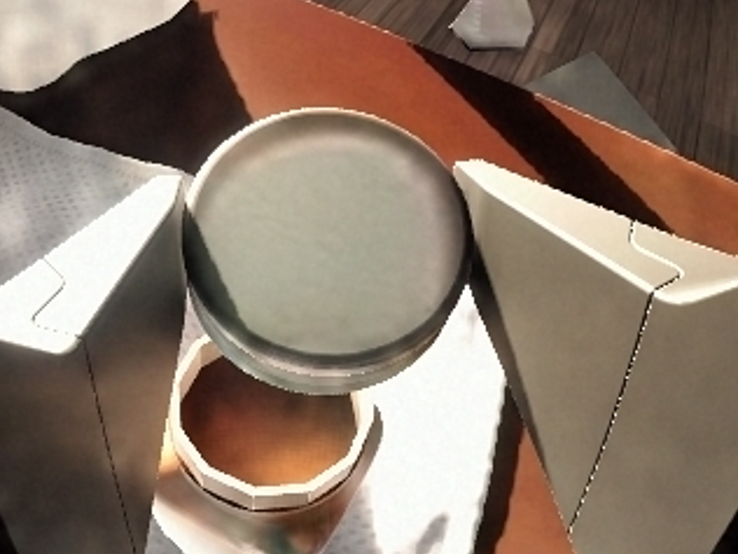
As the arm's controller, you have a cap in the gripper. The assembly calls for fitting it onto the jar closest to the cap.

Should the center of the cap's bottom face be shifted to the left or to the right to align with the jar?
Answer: Left
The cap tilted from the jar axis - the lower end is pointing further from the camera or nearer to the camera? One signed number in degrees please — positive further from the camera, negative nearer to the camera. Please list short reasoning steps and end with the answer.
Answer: Lower end at [323, 263]
10 mm back along its center line: [328, 233]
If it were straight, that would be at [331, 222]
The difference has a component of 10.2 px nearer to the camera
At about 5.44 px/mm, that's 10.2 / 5.44 = 1.9 mm
Its top leans asin(1.9 / 10) = 11° that way, so its lower end points further from the camera
Answer: +11
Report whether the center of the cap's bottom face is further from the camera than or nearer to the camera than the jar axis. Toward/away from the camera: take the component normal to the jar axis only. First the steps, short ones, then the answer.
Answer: Lower end at [323, 263], jar at [271, 400]
Gap along the axis ≈ 26.9 mm
Pushed straight on, it lands at [305, 346]
Its miss has a component of 58.3 px further from the camera
Scale that way ≈ 4.88 px/mm
Offset = 58.3 / 4.88 = 11.9 mm
Answer: Further
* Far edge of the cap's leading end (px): [340, 151]
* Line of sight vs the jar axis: 25 deg
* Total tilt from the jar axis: 11 deg
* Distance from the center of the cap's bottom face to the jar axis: 12.6 mm
